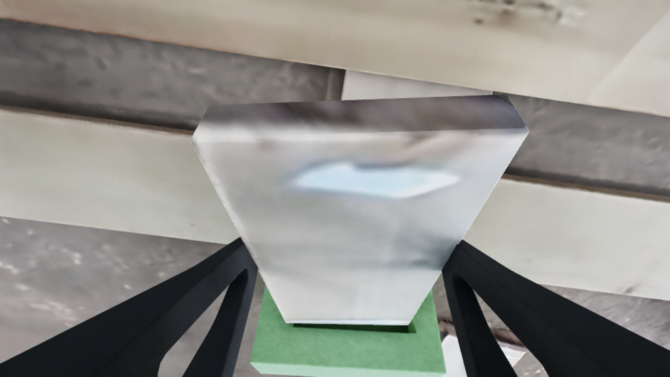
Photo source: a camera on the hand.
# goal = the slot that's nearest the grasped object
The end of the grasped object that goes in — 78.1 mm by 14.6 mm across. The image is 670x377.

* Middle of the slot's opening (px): [353, 315]
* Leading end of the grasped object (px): [345, 312]
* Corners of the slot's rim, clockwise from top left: [293, 298], [413, 304], [416, 333], [289, 326]
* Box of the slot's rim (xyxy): [289, 298, 416, 333]
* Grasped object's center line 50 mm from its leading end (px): [345, 282]
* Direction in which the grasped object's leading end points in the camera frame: [0.03, 0.64, 0.77]
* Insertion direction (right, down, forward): [-0.03, 0.65, 0.76]
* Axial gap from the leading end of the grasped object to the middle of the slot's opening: 5.1 mm
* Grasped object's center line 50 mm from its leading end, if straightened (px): [351, 281]
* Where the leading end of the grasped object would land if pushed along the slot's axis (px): [345, 315]
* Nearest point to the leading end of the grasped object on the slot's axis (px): [353, 312]
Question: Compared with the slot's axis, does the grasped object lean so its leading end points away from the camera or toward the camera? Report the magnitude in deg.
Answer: Away, 2°
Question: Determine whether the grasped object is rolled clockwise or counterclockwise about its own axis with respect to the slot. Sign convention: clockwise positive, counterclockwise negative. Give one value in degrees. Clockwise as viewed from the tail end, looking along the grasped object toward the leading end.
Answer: -1
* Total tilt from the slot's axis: 3°
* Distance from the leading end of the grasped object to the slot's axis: 5.1 mm
